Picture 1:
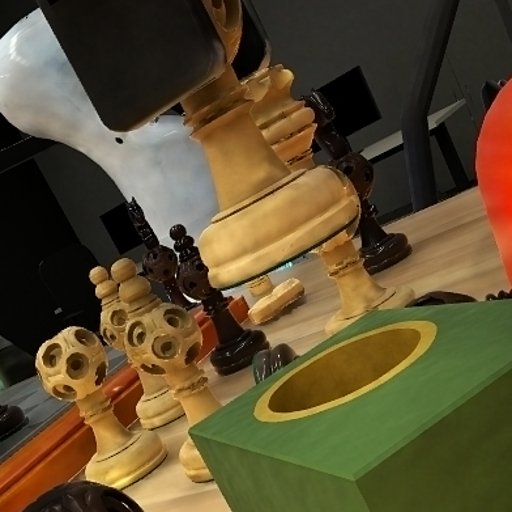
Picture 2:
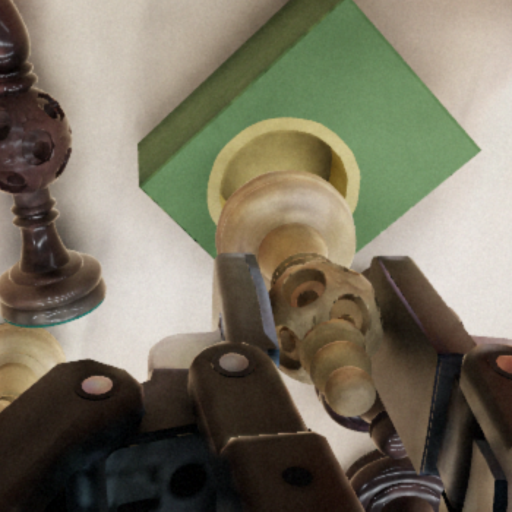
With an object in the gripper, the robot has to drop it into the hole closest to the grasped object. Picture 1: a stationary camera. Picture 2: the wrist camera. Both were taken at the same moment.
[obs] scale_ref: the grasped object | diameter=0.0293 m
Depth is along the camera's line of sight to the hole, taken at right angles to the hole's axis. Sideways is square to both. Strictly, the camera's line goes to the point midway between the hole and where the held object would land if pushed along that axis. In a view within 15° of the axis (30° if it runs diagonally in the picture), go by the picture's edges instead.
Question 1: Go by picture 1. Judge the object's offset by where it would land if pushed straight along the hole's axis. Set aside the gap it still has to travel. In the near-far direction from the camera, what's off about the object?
It's too far from the camera.
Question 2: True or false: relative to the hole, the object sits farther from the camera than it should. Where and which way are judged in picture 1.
True
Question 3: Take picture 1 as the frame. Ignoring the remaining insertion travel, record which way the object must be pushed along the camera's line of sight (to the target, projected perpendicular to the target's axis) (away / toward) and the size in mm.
Toward, 4 mm
